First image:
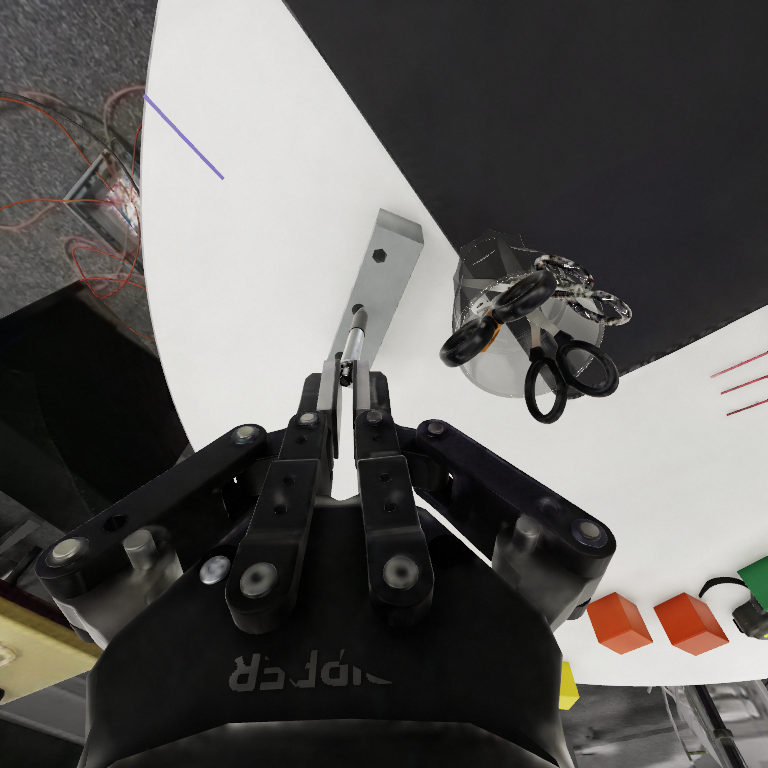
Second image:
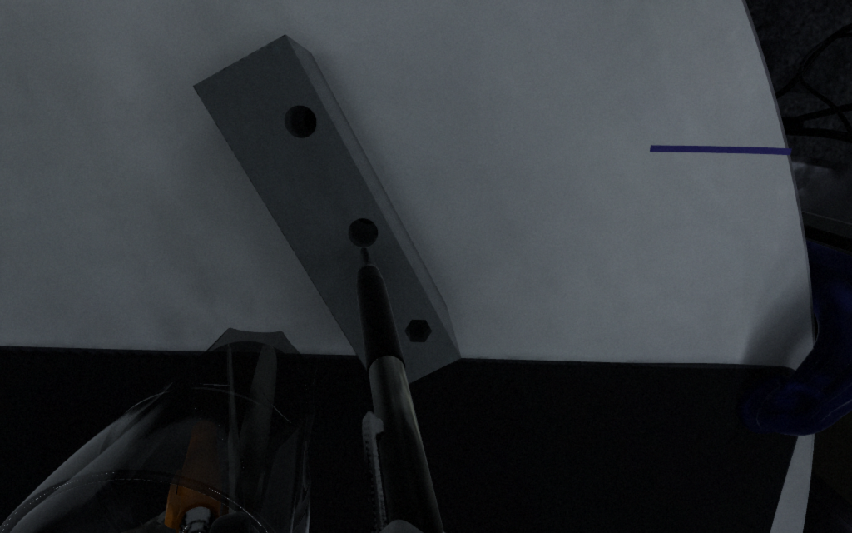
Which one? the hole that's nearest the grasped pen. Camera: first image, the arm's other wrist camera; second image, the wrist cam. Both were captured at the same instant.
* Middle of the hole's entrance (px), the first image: [358, 310]
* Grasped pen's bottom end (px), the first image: [363, 308]
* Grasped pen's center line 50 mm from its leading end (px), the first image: [358, 326]
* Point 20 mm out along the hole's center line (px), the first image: [356, 322]
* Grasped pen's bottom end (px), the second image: [363, 250]
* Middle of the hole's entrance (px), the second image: [363, 232]
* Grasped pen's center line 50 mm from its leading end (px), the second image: [378, 328]
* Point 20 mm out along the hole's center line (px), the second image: [359, 247]
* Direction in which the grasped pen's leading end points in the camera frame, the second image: [-0.18, -0.42, 0.89]
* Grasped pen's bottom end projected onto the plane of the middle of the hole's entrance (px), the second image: [364, 247]
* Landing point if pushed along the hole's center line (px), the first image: [364, 305]

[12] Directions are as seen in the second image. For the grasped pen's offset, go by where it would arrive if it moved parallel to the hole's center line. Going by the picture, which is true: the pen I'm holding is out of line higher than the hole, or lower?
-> lower

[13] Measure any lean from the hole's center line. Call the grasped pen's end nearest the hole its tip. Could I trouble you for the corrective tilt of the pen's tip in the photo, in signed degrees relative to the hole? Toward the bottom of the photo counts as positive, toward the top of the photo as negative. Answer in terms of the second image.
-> +8.6°
